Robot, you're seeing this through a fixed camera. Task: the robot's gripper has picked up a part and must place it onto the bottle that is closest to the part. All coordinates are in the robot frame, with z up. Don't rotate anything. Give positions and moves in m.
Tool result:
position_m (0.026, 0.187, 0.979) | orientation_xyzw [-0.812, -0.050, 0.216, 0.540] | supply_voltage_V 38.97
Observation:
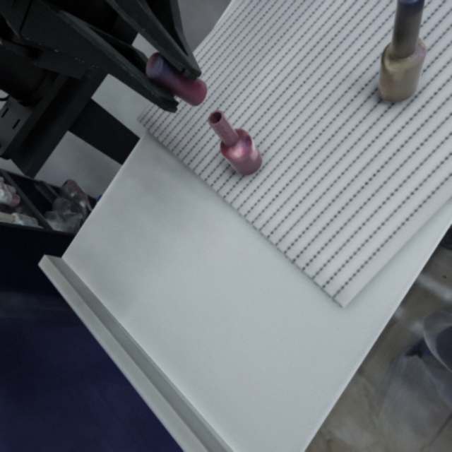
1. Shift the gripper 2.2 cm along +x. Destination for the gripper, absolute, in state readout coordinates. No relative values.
(0.048, 0.187, 0.979)

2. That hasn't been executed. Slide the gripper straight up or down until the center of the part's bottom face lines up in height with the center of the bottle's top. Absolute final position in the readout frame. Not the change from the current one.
(0.026, 0.187, 0.952)
